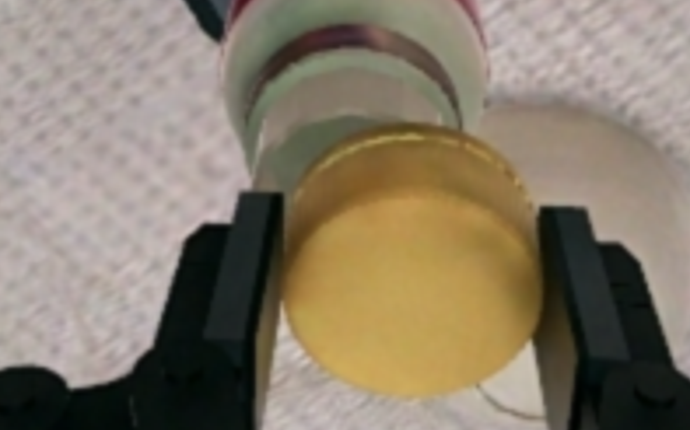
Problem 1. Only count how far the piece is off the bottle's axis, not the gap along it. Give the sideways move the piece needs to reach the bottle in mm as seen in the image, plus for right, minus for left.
-9.7 mm
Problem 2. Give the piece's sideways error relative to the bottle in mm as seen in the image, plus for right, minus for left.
+9.7 mm
